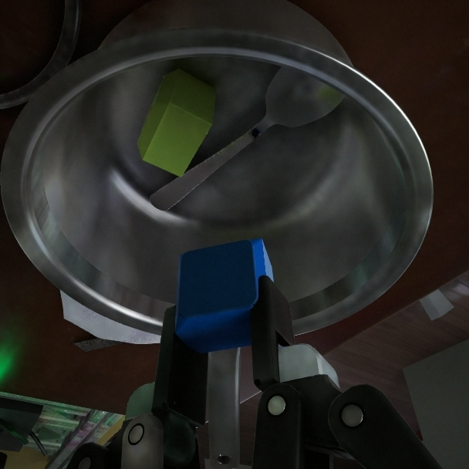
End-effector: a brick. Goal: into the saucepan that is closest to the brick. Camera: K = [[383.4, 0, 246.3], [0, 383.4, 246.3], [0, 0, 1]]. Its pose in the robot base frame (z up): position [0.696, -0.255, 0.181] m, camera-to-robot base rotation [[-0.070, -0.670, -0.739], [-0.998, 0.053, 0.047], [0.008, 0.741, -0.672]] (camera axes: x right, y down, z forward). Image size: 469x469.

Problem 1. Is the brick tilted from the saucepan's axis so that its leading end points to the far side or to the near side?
near side

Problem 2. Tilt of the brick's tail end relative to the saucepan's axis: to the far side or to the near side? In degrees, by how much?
far side, 5°

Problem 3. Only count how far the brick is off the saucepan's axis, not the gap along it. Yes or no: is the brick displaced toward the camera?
No

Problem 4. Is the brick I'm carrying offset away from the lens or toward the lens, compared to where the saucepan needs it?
It's offset away from the lens.

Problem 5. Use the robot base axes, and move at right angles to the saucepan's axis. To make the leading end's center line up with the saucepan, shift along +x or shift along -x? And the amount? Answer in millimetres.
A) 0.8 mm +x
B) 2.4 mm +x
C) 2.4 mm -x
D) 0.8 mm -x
B

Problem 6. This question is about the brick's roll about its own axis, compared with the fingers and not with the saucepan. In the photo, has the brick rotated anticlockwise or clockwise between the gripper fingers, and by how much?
It has rotated 14° clockwise between the fingers.

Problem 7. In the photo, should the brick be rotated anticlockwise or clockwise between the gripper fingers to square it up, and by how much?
It should be rotated 14° anticlockwise between the fingers.

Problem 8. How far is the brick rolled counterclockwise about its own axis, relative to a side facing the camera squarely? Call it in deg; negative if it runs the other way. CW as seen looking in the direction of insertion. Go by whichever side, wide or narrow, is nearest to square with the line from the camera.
15

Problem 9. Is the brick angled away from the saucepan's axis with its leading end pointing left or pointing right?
left

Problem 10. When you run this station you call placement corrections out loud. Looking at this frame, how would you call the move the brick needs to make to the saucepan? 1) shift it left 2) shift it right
1

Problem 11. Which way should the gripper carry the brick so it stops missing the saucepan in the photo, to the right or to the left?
It should carry it to the left.

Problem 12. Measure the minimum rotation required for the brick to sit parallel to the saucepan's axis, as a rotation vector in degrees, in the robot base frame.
[-3, 5, 0]
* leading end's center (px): (226, 258)
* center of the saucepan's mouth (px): (222, 246)
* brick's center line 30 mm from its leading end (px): (228, 330)
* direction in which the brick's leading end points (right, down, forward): [-0.06, -0.79, 0.60]
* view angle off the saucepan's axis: 48°
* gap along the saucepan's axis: 4.4 mm
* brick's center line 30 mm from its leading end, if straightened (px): (223, 327)
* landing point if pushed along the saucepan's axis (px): (226, 250)
